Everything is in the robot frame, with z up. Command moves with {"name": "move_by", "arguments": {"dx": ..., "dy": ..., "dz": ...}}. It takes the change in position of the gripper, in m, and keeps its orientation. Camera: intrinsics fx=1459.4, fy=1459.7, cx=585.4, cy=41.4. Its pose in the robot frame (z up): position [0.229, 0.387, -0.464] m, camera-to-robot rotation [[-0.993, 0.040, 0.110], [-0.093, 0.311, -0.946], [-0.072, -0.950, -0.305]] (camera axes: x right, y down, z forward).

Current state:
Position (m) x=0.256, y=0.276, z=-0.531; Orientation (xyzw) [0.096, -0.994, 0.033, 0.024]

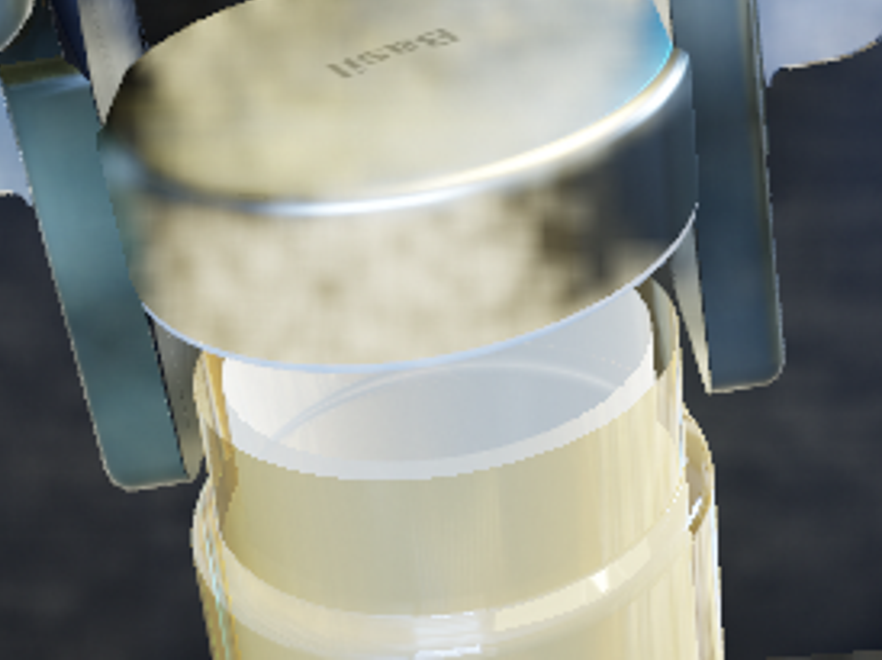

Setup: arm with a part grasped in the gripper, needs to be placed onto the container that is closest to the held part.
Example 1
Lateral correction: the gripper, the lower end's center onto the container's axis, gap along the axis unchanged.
{"name": "move_by", "arguments": {"dx": 0.000, "dy": 0.000, "dz": 0.000}}
